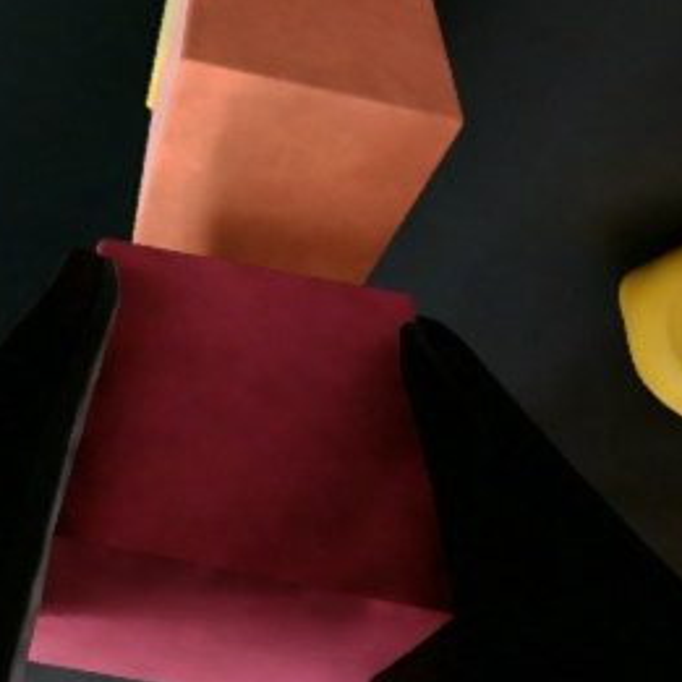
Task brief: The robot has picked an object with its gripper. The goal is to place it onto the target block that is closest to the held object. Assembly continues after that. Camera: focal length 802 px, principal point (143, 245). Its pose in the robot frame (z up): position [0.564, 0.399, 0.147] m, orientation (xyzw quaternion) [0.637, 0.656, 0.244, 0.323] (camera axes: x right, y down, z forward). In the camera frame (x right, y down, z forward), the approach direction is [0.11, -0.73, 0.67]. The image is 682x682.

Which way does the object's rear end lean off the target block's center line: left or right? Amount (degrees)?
left, 0.8°

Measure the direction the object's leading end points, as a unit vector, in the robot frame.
[0.02, 0.02, -1.00]

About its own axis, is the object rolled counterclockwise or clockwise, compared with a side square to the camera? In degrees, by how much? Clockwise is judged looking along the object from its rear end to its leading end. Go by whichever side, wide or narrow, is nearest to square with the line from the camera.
clockwise, 9.2°

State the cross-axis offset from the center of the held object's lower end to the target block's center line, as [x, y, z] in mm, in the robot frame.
[-10.9, 5.5, 0.0]

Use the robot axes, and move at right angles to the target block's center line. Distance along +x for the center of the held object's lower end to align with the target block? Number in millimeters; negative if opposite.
-11

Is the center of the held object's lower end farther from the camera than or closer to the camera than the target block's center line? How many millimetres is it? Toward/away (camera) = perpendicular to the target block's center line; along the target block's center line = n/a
farther, 11 mm

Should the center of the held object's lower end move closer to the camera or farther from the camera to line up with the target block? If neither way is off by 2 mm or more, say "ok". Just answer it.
closer

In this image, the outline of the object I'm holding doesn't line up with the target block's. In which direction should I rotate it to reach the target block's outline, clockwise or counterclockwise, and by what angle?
Clockwise, 3.2°.

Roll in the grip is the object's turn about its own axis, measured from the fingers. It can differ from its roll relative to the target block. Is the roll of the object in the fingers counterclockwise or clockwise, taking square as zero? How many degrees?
counterclockwise, 2.1°

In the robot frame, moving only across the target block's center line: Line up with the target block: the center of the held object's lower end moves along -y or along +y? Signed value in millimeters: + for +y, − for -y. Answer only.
5
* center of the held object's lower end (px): (227, 352)
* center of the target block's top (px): (279, 195)
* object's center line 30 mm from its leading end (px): (210, 589)
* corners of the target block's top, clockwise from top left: (179, 56), (470, 121), (356, 301), (128, 254)
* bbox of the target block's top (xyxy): [128, 56, 470, 301]
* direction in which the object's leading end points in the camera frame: [0.13, -0.71, 0.69]
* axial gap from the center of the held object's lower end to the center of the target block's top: 18 mm
